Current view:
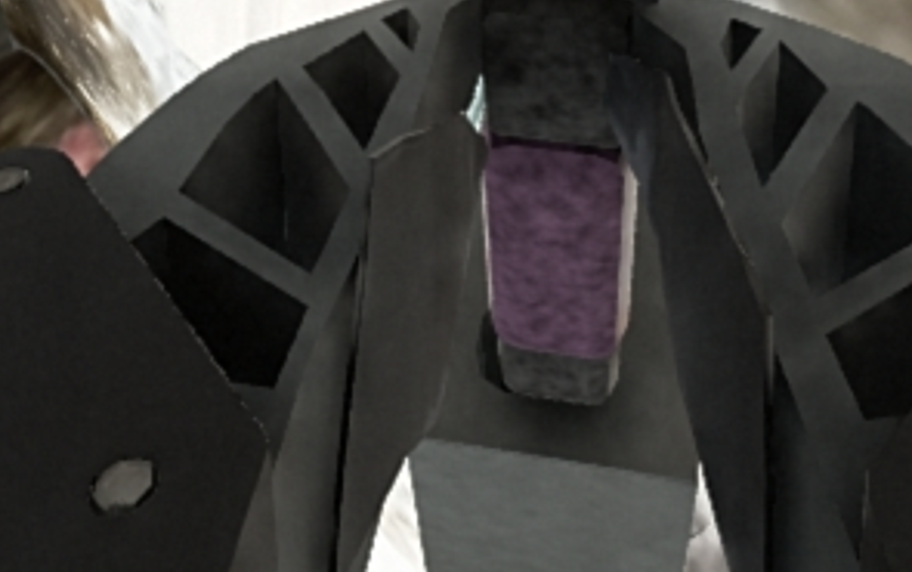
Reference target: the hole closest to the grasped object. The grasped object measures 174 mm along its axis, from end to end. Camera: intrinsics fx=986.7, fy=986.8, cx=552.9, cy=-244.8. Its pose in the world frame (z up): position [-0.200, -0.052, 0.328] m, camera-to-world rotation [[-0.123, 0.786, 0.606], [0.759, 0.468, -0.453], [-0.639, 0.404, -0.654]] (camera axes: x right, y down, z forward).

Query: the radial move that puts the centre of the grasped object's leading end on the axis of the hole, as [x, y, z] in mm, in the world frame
[0.7, -4.4, -2.1]
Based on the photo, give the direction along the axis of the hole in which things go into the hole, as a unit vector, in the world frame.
[0.99, 0.16, 0.00]
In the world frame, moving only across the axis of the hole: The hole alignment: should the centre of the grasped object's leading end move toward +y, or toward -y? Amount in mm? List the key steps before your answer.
Move to the right ≈ -2.1 mm, along [-0.12, 0.76, -0.64]
Move away from the viewer ≈ 4.4 mm, along [0.10, -0.63, -0.77]
y: -2.1 × 0.76 + 4.4 × -0.63 = -4.4 mm
=> -y, 4.4 mm
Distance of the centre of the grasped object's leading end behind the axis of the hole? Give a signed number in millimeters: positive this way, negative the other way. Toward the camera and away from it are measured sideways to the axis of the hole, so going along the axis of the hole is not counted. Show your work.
Leading end at x=559, y=369, hole at x=546, y=343
Gap along the axis ≈ 1.0 mm
Pushed straight in, it lands at x=559, y=372
Its miss has a component of 29.2 px toward the viewer
Scale that way ≈ 6.63 px/mm
Offset = 29.2 / 6.63 = 4.4 mm
=> -4.4
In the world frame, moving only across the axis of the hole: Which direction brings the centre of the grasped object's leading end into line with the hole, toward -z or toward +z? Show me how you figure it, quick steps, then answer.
Move to the right ≈ -2.1 mm, along [-0.12, 0.76, -0.64]
Move away from the viewer ≈ 4.4 mm, along [0.10, -0.63, -0.77]
z: -2.1 × -0.64 + 4.4 × -0.77 = -2.0 mm
=> -z
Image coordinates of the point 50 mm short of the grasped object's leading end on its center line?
x=560, y=166
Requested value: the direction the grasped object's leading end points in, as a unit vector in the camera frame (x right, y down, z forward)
[0.00, 0.85, 0.53]
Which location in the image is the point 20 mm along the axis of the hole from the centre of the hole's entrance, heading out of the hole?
x=546, y=271
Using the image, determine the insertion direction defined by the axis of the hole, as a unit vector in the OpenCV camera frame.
[0.00, 0.85, 0.53]
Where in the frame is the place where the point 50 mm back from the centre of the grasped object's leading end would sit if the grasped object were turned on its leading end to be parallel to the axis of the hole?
x=562, y=166
